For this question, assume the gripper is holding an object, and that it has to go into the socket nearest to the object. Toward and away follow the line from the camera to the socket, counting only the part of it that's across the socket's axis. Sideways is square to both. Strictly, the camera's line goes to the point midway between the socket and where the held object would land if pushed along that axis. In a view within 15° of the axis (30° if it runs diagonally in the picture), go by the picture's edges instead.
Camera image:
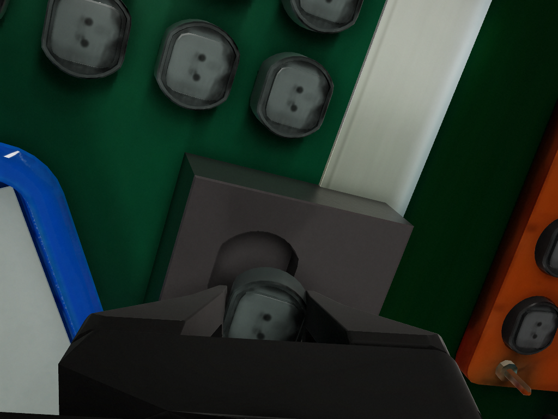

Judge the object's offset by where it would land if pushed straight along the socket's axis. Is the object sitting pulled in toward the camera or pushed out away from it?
Pushed out away from the camera, 1.8 mm.

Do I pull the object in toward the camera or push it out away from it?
Pull it in toward the camera, 1.8 mm.

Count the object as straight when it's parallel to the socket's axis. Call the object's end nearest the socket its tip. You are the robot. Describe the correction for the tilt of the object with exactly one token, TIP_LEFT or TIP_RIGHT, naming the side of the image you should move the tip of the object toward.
TIP_LEFT

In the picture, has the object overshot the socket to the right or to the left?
It has overshot to the left.

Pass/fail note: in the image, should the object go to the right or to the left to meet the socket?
To the right

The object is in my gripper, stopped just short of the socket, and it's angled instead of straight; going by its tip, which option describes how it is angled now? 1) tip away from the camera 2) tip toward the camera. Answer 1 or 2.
1
